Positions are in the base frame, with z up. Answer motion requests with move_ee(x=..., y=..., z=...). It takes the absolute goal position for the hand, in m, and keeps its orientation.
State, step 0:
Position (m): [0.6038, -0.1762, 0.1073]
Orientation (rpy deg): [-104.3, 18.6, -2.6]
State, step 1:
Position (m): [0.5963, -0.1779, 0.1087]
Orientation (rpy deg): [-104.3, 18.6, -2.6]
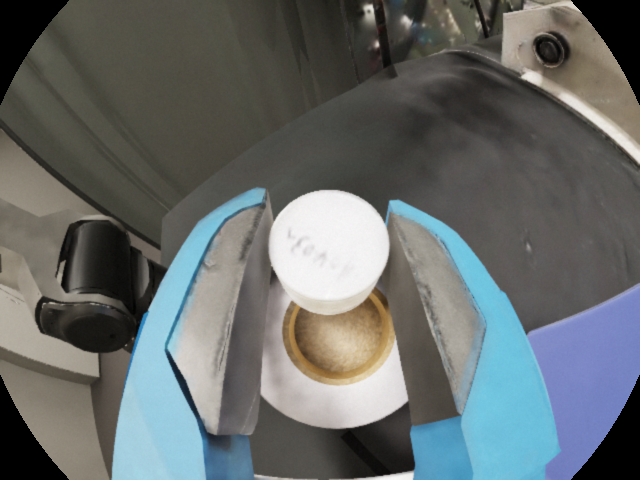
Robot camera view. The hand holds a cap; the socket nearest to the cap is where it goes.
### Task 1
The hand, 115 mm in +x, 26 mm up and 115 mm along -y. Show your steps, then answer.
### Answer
Now at [0.5963, -0.1779, 0.1087]
Move by [0.1150, -0.1150, 0.0260]
x: 0.5963 + 0.1150 = 0.7113
y: -0.1779 - 0.1150 = -0.2929
z: 0.1087 + 0.0260 = 0.1347
Answer: move_ee(x=0.7113, y=-0.2929, z=0.1347)

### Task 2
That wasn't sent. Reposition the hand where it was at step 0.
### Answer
move_ee(x=0.6038, y=-0.1762, z=0.1073)
